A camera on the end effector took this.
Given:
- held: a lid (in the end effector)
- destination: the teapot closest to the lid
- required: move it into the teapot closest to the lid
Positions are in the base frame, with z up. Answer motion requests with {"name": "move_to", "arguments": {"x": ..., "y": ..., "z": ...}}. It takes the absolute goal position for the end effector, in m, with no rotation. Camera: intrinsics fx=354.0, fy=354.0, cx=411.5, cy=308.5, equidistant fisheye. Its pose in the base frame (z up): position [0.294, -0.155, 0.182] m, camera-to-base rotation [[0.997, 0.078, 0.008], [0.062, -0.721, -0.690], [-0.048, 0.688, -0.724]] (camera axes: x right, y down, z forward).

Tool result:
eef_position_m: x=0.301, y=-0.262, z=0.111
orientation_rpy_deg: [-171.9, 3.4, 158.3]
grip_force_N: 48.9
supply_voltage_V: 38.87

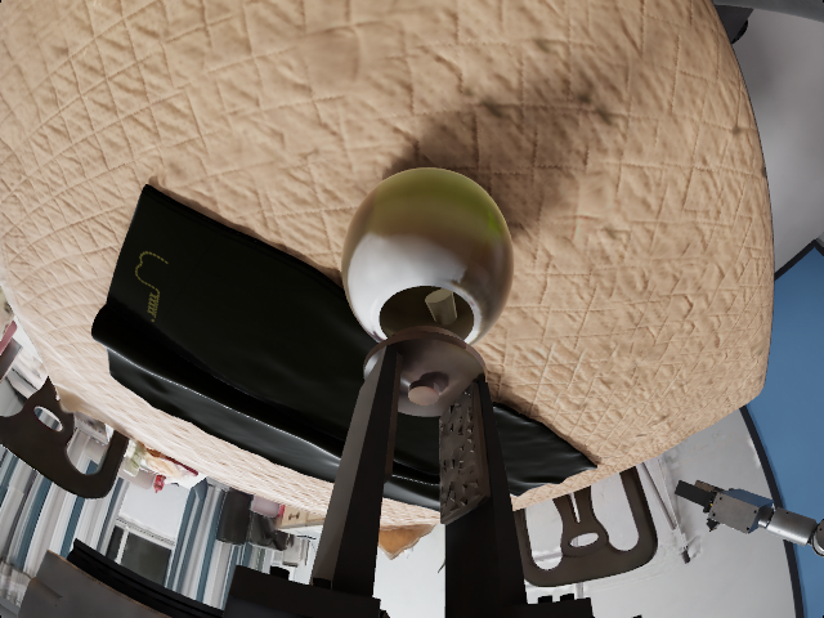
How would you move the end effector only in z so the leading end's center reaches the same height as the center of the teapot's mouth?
{"name": "move_to", "arguments": {"x": 0.301, "y": -0.262, "z": 0.093}}

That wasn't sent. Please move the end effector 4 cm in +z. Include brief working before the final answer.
Now at x=0.301, y=-0.262, z=0.111
Move by x=0.000, y=0.000, z=0.040
x: 0.301 + 0.000 = 0.301
y: -0.262 + 0.000 = -0.262
z: 0.111 + 0.040 = 0.151
So: {"name": "move_to", "arguments": {"x": 0.301, "y": -0.262, "z": 0.151}}
